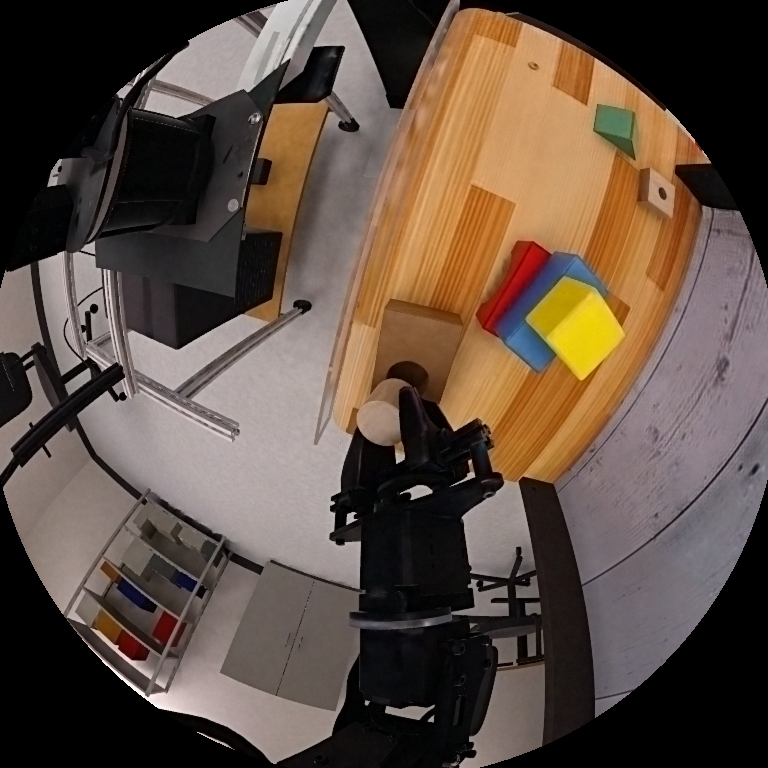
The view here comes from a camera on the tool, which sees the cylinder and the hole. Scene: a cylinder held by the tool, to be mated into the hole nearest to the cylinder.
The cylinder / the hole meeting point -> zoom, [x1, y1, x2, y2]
[340, 350, 450, 460]
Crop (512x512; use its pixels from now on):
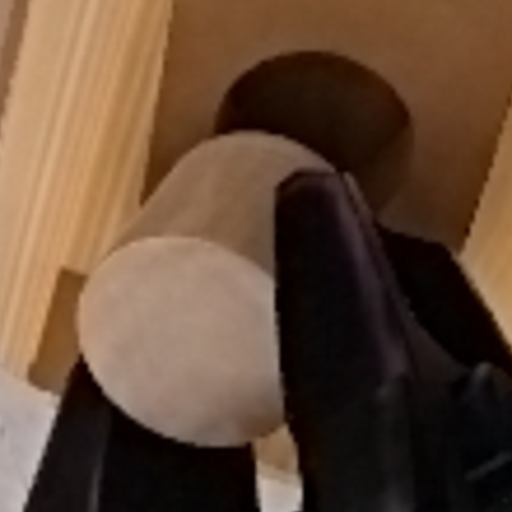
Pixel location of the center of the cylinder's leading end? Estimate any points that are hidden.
[261, 228]
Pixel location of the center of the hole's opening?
[313, 143]
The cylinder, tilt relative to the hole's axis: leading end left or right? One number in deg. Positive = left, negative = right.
-9
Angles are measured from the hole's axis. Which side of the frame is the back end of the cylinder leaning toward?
Left
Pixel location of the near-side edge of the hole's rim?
[331, 53]
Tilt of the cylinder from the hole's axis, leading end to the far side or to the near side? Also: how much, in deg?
4° to the far side
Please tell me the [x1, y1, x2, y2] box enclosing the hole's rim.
[212, 51, 415, 229]
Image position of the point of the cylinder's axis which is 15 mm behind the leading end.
[228, 283]
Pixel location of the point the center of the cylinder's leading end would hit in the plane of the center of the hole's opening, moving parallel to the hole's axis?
[275, 165]
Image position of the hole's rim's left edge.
[213, 123]
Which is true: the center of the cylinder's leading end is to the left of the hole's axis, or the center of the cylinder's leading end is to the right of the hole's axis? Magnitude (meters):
0.005 m left
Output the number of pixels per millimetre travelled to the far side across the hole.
6.1
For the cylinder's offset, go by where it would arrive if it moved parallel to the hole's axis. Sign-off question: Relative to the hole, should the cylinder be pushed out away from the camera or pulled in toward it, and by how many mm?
In toward the camera, 5 mm
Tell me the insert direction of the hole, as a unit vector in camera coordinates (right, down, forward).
[0.16, -0.50, 0.85]
